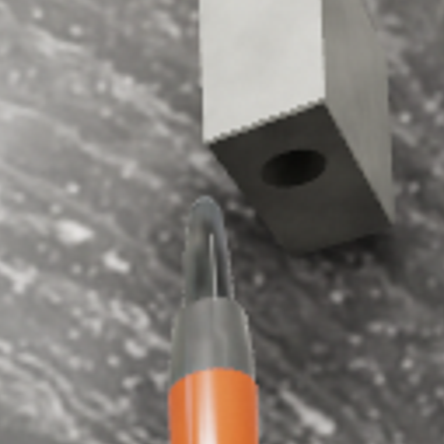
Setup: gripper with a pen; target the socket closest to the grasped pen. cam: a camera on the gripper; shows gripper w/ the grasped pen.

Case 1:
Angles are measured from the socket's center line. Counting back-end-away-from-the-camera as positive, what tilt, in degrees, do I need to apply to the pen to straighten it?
11 degrees
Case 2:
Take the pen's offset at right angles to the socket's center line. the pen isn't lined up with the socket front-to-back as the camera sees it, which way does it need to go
back, away from the camera
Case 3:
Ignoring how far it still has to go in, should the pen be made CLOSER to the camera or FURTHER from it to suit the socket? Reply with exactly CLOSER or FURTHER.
FURTHER
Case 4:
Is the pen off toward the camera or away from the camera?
toward the camera
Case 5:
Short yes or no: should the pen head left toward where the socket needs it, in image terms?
No
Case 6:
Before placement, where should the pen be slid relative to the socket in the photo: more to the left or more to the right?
It should be slid more to the right.
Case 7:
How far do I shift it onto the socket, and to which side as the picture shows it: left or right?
15 mm to the right
